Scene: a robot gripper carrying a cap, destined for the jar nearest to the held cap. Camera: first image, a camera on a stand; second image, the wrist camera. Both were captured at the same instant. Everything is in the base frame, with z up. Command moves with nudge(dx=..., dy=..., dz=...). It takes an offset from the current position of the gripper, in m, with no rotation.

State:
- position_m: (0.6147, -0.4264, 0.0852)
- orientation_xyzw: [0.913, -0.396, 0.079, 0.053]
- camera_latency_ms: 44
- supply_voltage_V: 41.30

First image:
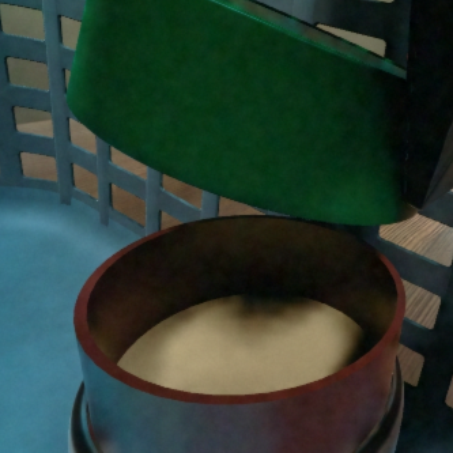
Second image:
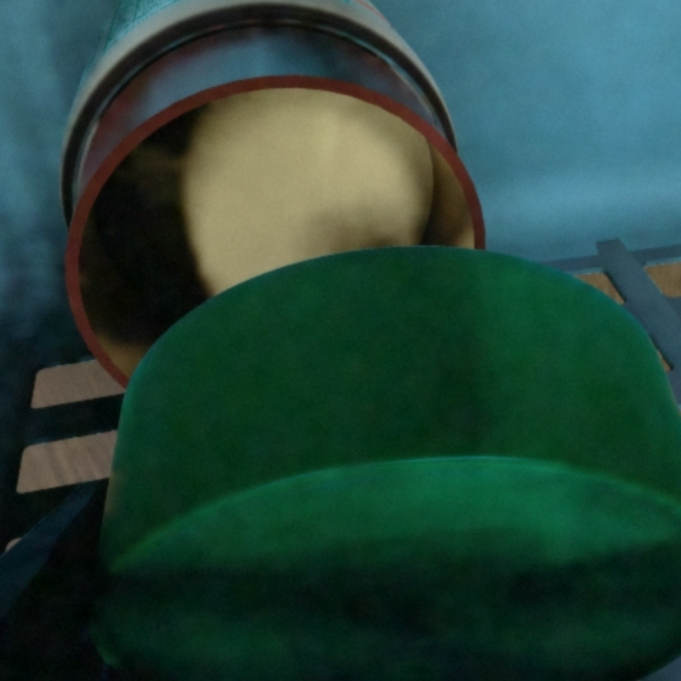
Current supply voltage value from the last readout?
41.30 V
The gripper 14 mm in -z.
nudge(dx=0.0000, dy=0.0000, dz=-0.0140)
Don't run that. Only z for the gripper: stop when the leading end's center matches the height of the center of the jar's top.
nudge(dx=0.0000, dy=0.0000, dz=-0.0241)
